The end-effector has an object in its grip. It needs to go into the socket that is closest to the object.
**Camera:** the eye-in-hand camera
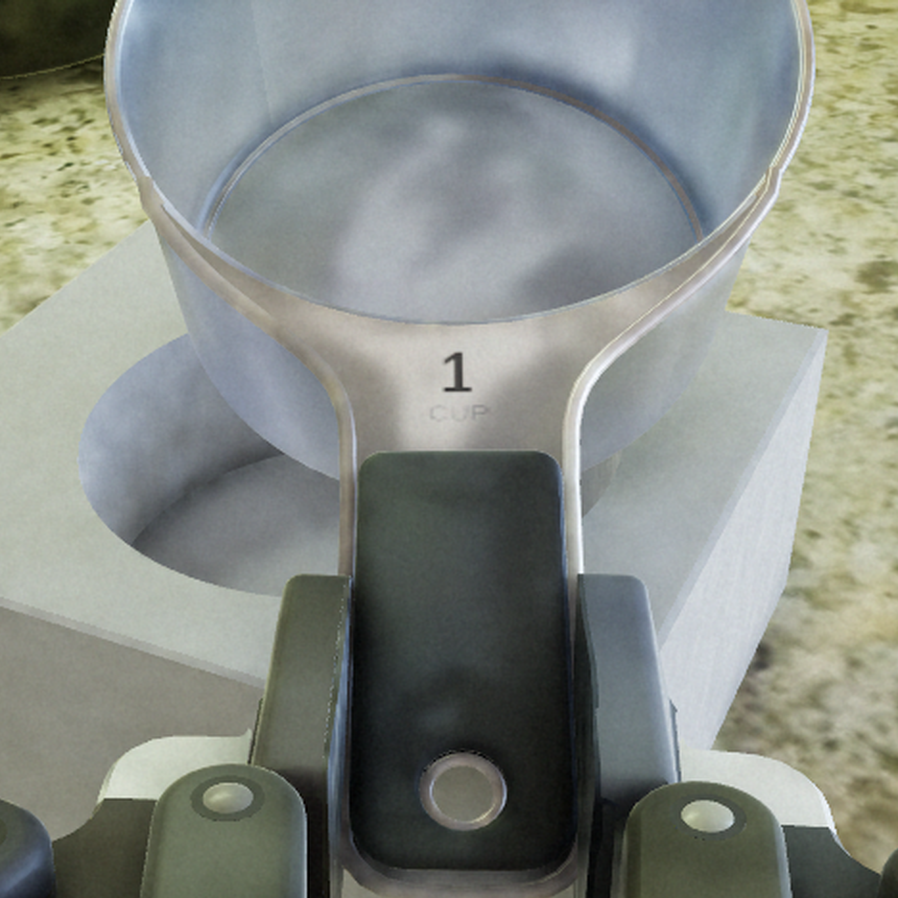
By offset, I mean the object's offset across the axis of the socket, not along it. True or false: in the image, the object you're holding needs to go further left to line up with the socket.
True

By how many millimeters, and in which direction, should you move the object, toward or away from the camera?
7.4 mm toward the camera

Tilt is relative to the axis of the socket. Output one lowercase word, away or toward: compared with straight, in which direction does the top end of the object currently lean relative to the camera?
toward

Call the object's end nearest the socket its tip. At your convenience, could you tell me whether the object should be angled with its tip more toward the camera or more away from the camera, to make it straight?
Toward

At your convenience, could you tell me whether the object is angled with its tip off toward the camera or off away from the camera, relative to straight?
Away
